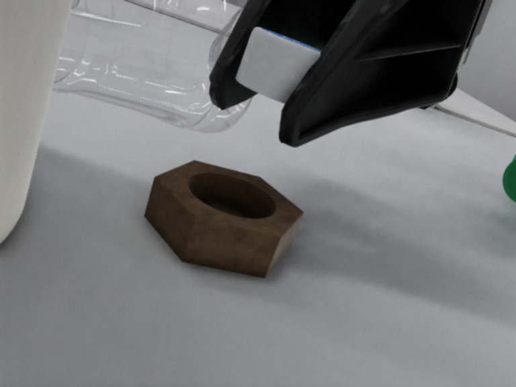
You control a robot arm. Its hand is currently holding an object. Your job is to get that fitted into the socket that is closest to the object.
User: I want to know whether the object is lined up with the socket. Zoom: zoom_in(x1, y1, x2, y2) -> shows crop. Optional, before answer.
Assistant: zoom_in(60, 0, 380, 320)
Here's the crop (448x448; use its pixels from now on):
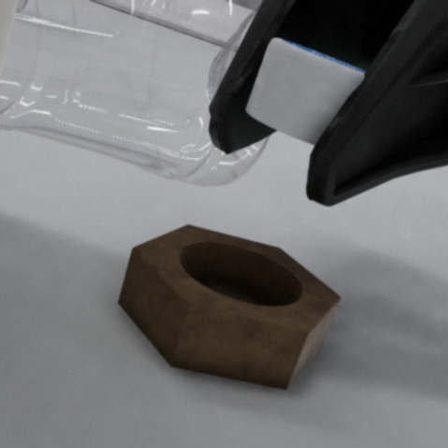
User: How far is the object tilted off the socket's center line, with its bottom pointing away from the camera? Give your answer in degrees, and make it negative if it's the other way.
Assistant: -2.7
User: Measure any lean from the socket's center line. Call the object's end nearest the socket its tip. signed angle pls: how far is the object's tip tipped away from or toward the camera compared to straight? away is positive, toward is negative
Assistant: -2.7°
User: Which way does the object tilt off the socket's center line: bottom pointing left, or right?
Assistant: left
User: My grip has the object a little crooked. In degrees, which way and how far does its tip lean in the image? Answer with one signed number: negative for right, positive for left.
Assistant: 1.7°
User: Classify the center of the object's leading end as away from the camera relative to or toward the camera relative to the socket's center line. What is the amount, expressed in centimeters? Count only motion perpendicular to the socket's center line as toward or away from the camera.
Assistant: away, 1.63 cm
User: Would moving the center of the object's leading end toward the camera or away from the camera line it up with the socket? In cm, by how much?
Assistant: toward, 1.63 cm
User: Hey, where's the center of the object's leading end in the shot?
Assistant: [302, 131]
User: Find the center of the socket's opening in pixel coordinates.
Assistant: [241, 272]
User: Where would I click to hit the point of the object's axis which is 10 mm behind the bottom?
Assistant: [316, 92]
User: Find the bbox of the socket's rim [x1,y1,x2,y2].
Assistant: [178, 242, 302, 306]
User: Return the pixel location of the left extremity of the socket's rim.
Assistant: [180, 251]
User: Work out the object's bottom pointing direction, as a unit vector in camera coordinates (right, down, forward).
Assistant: [-0.35, 0.88, 0.33]
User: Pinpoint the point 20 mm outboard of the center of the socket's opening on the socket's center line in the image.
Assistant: [266, 197]
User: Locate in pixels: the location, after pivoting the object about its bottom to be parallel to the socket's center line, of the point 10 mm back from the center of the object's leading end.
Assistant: [315, 91]
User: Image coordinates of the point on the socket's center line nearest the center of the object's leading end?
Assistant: [286, 139]
